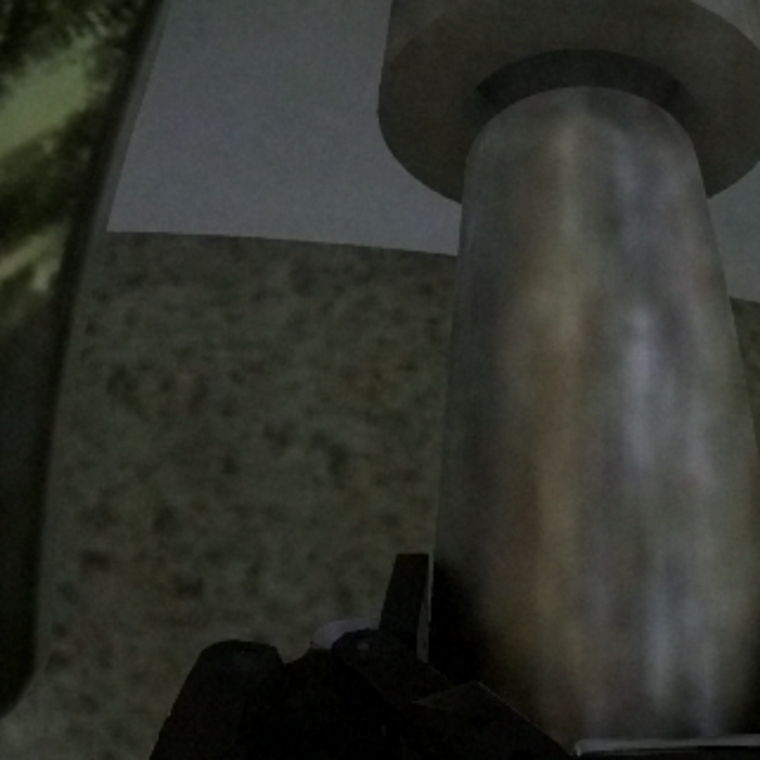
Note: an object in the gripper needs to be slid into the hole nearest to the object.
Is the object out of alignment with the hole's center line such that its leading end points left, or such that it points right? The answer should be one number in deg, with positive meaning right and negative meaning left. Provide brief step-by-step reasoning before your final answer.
Leading end at [581, 173]
50 mm back along its center line: [591, 305]
If it were straight, that would be at [585, 323]
The difference has a component of 5.7 px right
At about 3.67 px/mm, that's 5.7 / 3.67 = 1.6 mm
Its rear end leans asin(1.6 / 50) = 2° that way, so its leading end points left
So: -2
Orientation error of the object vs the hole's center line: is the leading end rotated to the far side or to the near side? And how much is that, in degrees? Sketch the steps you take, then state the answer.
If it were straight, the object would be seen about 56° from end-on
It's seen about 45° from end-on
Its rear end leans 56 - 45 = 11° to the near side, so its leading end points to the far side
So: 11° to the far side
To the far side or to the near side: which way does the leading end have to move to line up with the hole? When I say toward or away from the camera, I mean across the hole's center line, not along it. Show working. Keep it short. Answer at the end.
Leading end at [581, 173], hole at [580, 129]
Gap along the axis ≈ 14.8 mm
Pushed straight in, it lands at [580, 136]
Its miss has a component of 7.0 px to the far side
Scale that way ≈ 1.88 px/mm
Offset = 7.0 / 1.88 = 3.7 mm
So: Near side
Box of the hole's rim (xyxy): [460, 49, 699, 191]
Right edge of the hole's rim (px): [698, 129]
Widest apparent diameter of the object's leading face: 231 px
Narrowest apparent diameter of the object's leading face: 161 px
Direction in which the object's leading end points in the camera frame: [0.02, -0.92, 0.38]
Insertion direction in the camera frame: [0.03, -0.98, 0.19]
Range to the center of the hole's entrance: 23.6 cm
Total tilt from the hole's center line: 11°
